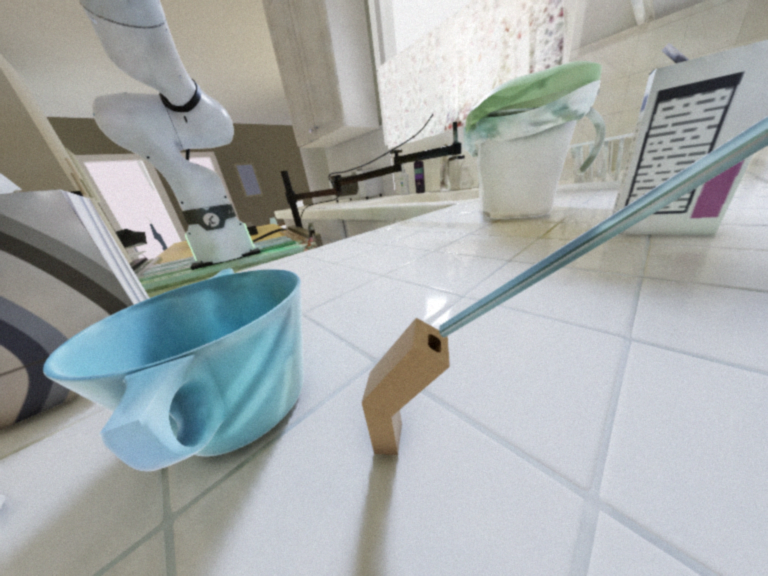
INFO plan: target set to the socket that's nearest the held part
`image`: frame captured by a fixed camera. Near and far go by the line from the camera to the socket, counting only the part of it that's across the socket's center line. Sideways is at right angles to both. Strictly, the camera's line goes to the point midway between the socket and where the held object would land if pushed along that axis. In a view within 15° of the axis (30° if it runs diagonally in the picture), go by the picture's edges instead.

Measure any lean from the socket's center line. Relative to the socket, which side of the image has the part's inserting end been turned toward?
Left
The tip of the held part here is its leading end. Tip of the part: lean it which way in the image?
Right
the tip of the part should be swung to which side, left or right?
right
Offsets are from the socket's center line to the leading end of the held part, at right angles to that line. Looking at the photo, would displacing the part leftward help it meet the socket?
No
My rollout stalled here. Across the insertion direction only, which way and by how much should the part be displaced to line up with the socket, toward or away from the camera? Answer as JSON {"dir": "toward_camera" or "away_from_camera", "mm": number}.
{"dir": "away_from_camera", "mm": 2.7}
